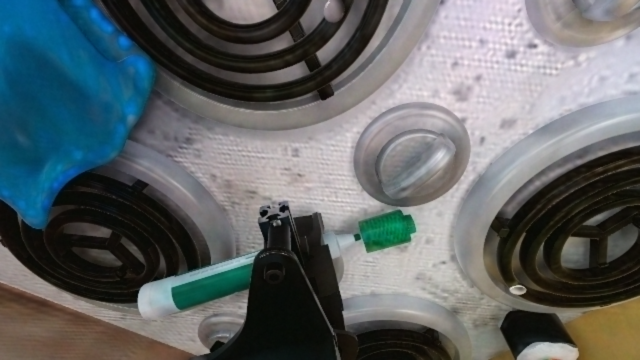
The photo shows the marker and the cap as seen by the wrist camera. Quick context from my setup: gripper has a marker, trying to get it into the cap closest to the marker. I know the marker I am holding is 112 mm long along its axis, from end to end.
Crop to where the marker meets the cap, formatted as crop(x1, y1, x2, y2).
crop(300, 200, 400, 300)
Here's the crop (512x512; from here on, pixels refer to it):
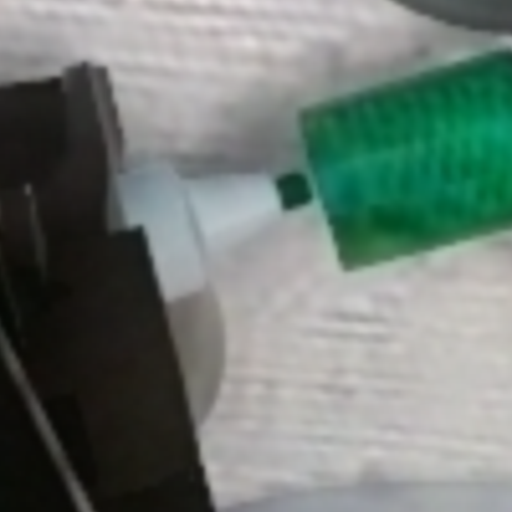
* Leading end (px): [307, 186]
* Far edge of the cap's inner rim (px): [318, 190]
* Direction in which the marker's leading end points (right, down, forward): [0.96, -0.27, 0.10]
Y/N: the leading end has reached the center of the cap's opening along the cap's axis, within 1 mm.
Yes
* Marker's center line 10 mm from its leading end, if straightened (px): [216, 211]
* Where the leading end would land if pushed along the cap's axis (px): [316, 184]
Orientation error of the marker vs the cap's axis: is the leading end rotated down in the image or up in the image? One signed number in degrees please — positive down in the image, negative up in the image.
-2
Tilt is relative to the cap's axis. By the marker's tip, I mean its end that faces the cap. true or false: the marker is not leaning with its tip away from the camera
false
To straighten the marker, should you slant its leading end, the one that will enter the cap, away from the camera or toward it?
toward
